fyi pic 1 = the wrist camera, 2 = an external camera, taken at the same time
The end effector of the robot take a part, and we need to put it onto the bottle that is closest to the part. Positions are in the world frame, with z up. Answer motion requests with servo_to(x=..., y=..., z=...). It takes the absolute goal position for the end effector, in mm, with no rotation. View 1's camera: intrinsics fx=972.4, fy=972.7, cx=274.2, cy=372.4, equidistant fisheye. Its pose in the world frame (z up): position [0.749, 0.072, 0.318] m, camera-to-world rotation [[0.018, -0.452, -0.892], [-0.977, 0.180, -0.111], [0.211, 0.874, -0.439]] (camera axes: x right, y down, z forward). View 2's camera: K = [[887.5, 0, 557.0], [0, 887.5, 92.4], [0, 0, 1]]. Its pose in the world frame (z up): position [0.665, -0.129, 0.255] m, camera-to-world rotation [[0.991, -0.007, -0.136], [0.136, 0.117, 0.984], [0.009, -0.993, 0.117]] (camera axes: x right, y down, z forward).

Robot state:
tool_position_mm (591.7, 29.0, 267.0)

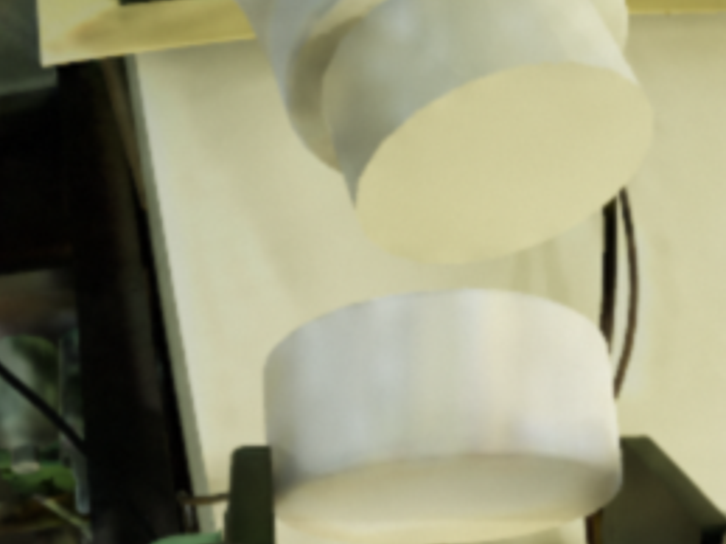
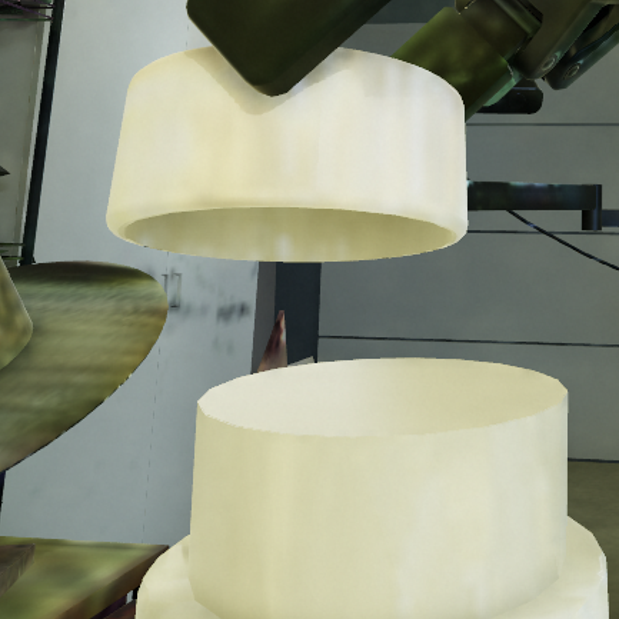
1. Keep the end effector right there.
servo_to(x=591.7, y=29.0, z=267.0)
